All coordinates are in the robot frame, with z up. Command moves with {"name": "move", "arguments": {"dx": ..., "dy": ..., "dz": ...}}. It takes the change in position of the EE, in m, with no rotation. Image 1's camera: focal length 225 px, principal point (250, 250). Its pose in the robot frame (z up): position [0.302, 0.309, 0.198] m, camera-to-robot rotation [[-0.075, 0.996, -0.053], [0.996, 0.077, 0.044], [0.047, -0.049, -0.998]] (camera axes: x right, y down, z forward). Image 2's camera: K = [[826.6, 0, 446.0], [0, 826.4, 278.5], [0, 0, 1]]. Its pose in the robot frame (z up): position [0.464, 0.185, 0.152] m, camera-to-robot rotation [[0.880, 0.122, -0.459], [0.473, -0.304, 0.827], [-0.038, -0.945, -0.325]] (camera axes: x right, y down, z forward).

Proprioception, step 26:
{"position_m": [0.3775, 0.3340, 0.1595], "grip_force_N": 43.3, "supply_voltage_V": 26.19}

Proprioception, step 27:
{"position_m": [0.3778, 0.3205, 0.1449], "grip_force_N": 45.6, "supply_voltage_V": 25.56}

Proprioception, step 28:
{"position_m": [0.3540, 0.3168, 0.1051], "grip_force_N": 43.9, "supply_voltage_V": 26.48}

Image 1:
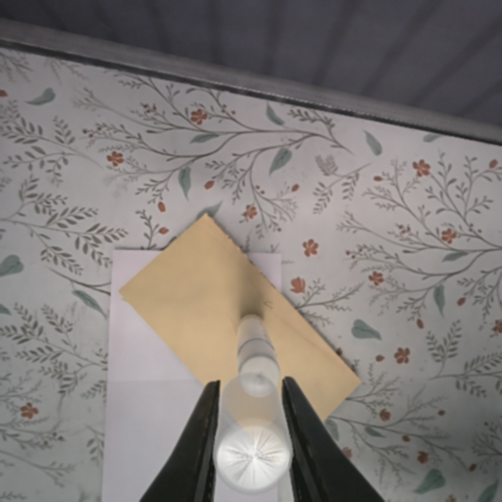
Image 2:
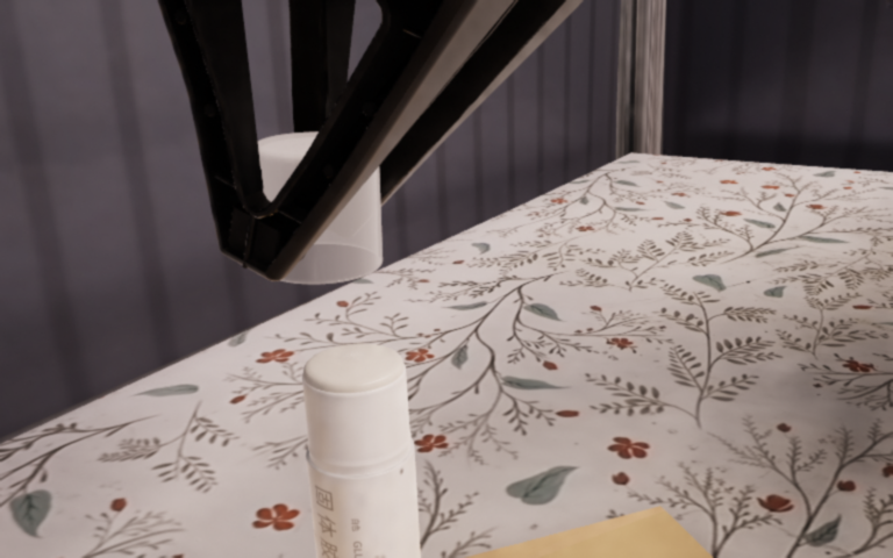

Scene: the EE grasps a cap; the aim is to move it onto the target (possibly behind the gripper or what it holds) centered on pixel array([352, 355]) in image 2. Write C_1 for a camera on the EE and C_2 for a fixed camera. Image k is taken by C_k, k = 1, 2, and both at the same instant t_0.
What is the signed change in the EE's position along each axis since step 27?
[-0.0238, -0.0037, -0.0398]
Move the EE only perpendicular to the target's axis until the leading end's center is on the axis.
{"name": "move", "arguments": {"dx": 0.0016, "dy": 0.0064, "dz": 0.0000}}
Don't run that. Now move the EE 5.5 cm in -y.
{"name": "move", "arguments": {"dx": 0.0000, "dy": -0.0550, "dz": 0.0000}}
